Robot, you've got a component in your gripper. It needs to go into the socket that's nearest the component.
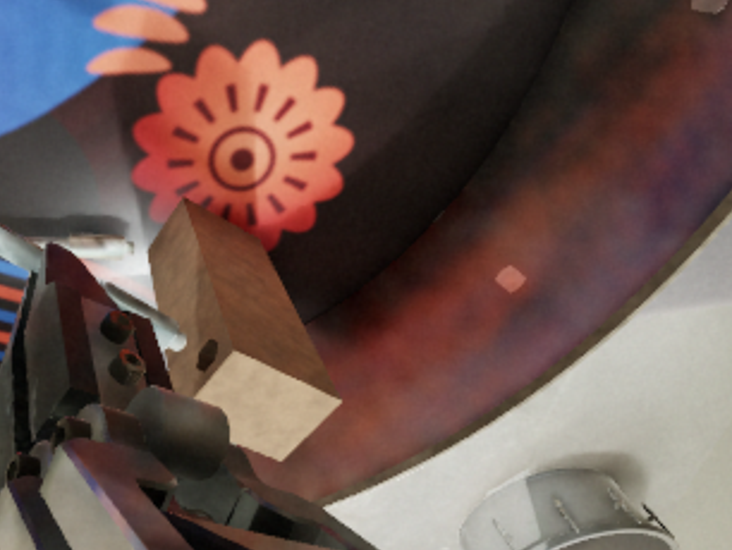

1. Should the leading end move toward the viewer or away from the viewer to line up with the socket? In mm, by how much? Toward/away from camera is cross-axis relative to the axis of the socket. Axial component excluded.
away, 6.2 mm
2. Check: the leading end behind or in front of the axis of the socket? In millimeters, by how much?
in front, 6.2 mm
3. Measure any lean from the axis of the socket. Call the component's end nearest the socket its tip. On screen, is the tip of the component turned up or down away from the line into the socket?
down
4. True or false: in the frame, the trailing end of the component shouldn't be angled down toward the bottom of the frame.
False
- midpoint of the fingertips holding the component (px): (52, 253)
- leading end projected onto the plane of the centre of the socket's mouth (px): (218, 360)
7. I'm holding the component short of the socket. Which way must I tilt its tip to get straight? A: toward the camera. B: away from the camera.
B
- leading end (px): (183, 344)
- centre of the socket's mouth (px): (207, 355)
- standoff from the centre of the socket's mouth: 10.2 mm
